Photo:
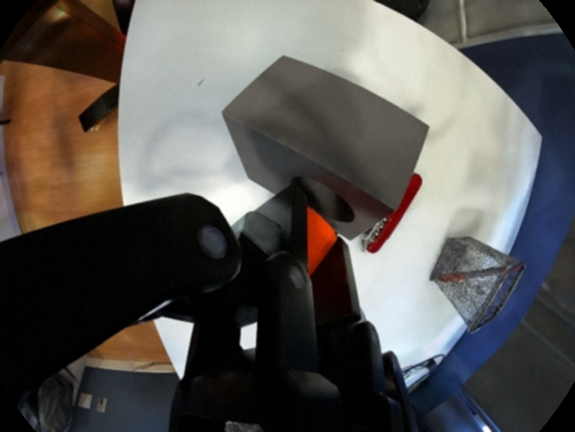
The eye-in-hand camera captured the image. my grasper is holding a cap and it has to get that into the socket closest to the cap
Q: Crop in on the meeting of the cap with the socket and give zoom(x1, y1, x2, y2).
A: zoom(240, 120, 380, 260)
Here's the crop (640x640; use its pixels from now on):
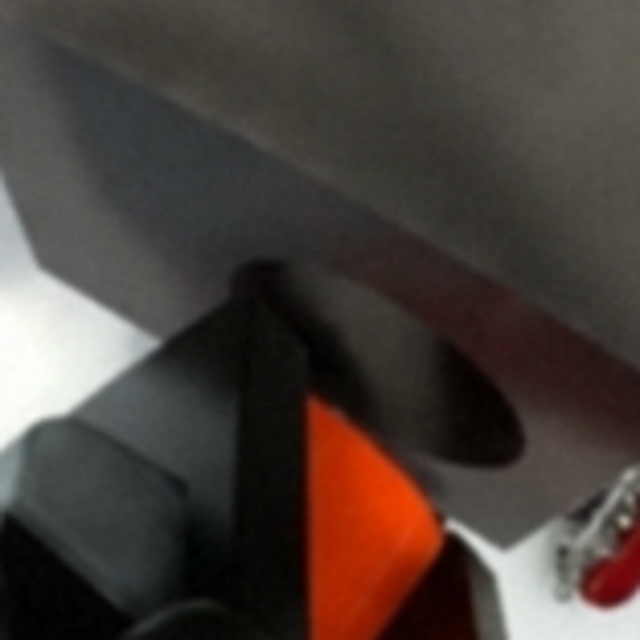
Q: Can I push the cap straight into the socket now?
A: No. Swing the cap's rear end 5° right, pivoting on its leading end. Move the cap 9.7 mm toward the camera. Then guide it straight in.
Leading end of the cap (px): (316, 459)
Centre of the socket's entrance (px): (372, 371)
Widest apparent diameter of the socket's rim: 342 px
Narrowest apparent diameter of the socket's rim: 120 px
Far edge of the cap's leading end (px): (296, 491)
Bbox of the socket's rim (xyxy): [228, 260, 524, 468]
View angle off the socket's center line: 70°
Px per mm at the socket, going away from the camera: 4.2
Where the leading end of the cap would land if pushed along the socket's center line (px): (353, 402)
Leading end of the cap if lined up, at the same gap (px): (332, 434)
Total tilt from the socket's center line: 5°
